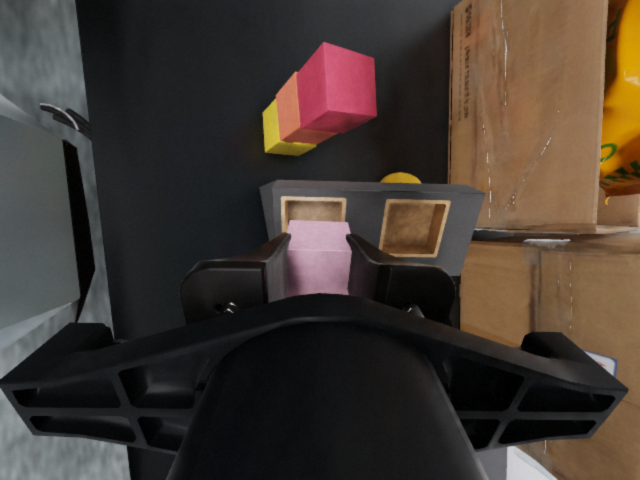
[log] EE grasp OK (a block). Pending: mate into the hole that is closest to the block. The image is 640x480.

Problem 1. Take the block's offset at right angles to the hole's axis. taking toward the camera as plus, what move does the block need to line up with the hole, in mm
+3.2 mm
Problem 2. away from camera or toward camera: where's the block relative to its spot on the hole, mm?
away from camera, 3.2 mm
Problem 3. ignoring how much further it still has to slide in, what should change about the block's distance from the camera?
make it closer
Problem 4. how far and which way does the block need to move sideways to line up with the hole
3.4 mm left
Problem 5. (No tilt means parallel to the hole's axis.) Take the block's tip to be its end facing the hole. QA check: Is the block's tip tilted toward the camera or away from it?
The tip is tilted 4° toward the camera.
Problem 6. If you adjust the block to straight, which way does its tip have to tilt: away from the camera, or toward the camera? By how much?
Away from the camera, 4 degrees
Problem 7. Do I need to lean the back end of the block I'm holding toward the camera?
Yes.
